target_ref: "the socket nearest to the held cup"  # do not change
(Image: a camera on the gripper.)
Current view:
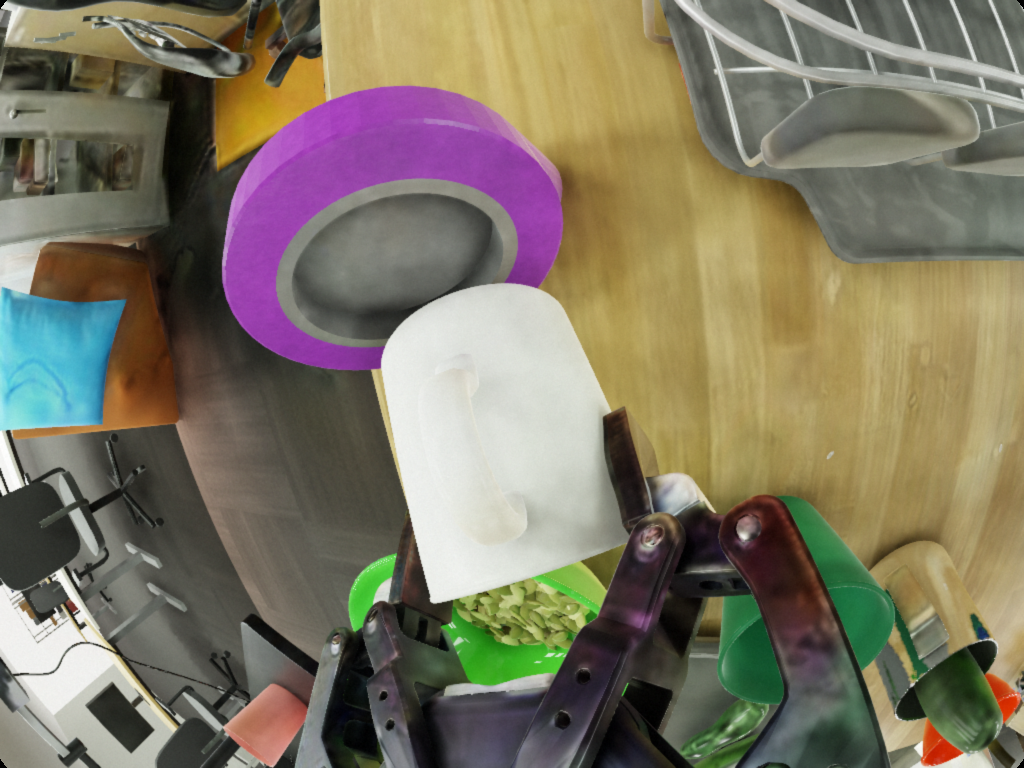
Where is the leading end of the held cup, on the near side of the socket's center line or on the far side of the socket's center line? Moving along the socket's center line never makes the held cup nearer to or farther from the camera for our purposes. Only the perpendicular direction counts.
far side
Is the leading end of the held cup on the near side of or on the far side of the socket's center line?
far side
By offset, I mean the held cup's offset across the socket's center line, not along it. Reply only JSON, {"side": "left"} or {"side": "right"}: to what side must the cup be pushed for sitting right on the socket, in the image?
{"side": "left"}
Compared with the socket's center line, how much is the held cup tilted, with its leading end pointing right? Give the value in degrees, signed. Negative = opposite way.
1
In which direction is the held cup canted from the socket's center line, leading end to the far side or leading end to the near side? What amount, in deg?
0°
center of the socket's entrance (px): [399, 277]
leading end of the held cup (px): [471, 335]
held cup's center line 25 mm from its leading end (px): [491, 397]
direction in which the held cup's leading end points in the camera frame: [-0.30, -0.86, 0.40]
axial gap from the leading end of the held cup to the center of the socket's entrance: 11 mm
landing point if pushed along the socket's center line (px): [463, 311]
